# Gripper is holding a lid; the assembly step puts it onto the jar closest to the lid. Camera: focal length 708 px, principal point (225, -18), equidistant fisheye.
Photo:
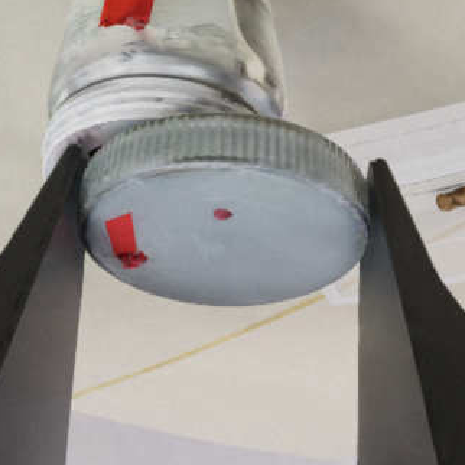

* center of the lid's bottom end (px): (224, 200)
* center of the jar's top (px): (157, 189)
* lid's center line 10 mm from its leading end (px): (222, 246)
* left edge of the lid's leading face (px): (83, 187)
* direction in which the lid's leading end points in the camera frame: [0.03, -0.63, 0.77]
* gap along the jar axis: 3.4 mm
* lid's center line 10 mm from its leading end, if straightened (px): (222, 247)
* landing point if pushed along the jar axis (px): (225, 184)
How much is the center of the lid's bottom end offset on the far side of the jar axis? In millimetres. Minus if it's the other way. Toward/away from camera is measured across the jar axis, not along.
-3.4
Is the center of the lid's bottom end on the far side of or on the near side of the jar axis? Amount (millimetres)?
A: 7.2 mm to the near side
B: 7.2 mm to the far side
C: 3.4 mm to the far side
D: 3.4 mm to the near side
D
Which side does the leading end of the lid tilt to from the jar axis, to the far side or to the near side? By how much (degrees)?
1° to the far side
